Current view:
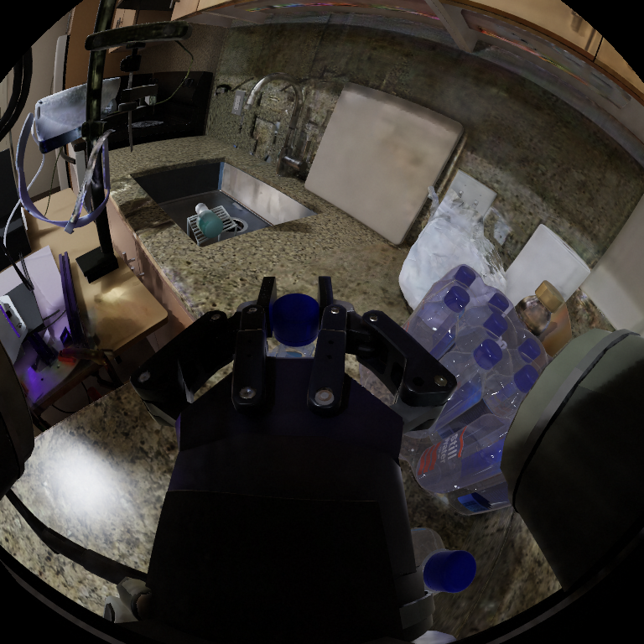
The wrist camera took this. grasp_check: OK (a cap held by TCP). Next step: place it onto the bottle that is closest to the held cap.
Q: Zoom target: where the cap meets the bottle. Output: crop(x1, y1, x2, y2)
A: crop(240, 270, 340, 370)
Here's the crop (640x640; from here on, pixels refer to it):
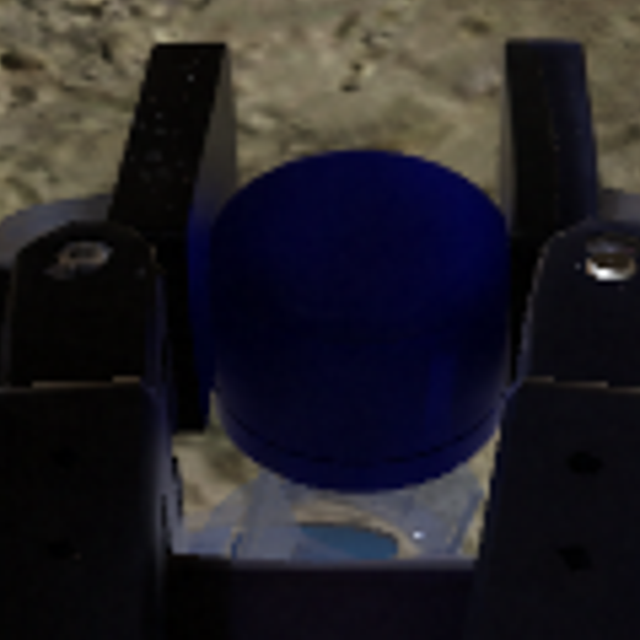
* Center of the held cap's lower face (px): (360, 389)
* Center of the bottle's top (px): (373, 482)
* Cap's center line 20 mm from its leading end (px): (360, 228)
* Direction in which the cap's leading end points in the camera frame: [-0.06, 0.76, 0.65]
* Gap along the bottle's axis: 12.2 mm
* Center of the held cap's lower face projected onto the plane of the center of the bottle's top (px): (336, 463)
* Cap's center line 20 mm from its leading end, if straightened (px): (407, 251)
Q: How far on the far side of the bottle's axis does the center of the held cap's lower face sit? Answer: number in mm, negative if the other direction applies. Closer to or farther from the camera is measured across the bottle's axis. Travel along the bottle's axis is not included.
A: 0.8
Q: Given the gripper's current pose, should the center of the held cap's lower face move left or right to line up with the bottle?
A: Right
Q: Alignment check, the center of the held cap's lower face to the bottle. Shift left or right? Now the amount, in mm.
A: Right, 4.3 mm
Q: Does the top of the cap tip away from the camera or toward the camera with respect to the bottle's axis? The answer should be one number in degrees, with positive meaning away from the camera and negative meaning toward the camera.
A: 4
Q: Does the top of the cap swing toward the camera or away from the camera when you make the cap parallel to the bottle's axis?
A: Toward
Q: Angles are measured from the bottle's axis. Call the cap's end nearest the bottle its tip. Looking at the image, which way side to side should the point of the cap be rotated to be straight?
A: Left
